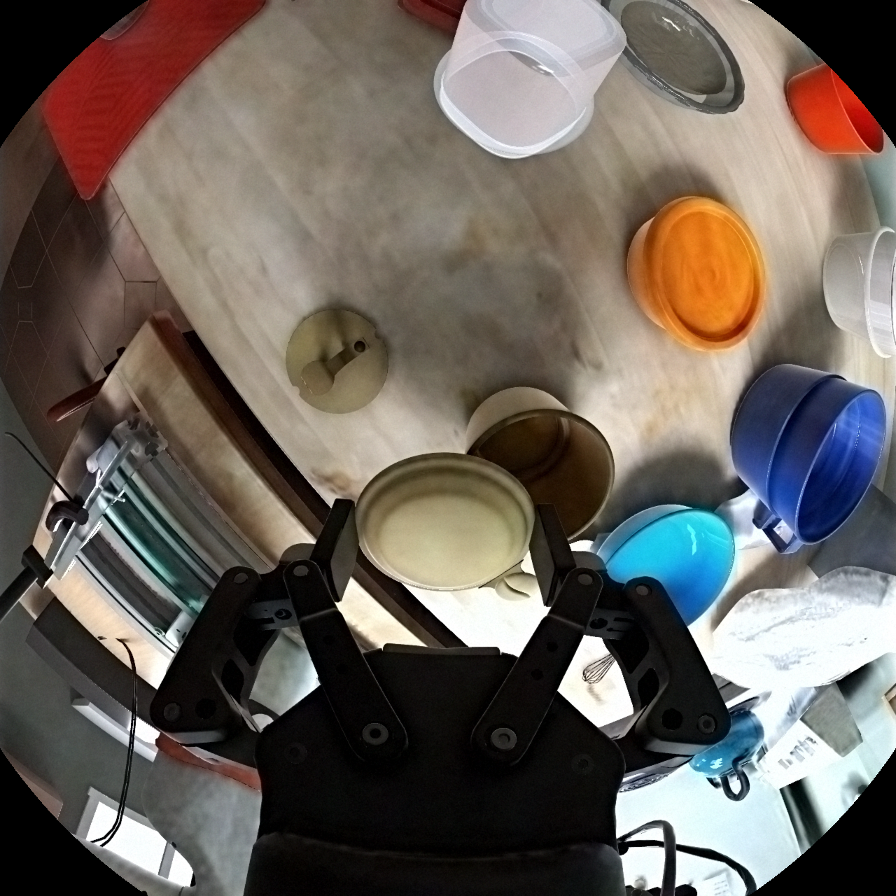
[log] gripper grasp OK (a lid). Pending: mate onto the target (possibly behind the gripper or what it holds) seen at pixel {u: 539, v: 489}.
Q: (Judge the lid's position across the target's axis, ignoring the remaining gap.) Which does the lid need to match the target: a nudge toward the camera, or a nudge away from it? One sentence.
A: It needs a nudge toward the camera.
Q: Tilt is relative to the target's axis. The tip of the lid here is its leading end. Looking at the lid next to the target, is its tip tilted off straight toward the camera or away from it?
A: Its tip is tilted off toward the camera.
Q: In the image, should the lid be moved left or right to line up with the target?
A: Right
